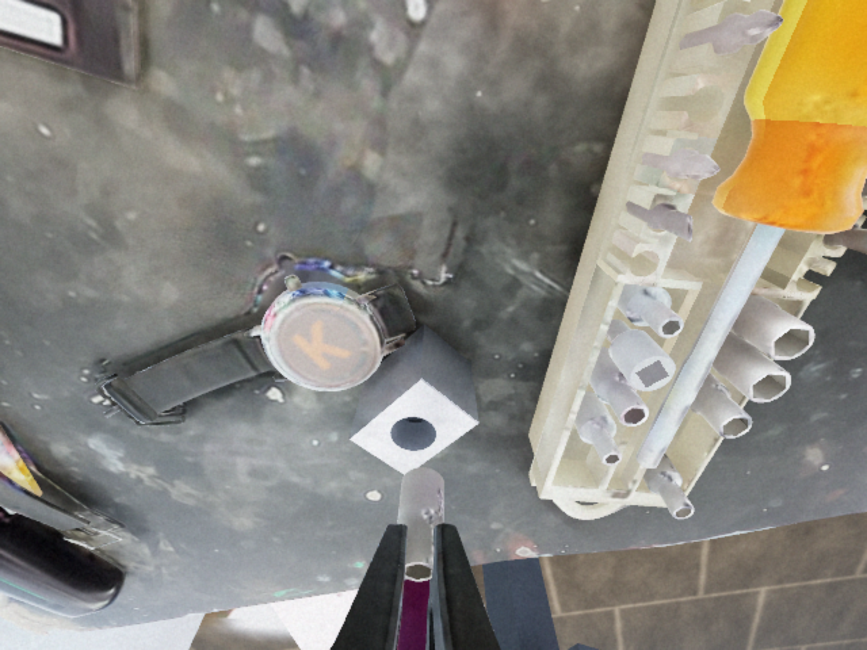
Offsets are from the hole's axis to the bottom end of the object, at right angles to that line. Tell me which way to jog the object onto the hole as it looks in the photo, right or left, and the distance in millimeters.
Left, 3.7 millimeters
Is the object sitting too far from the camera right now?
Yes
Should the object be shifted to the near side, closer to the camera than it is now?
Yes
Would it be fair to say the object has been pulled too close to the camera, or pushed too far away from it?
pushed
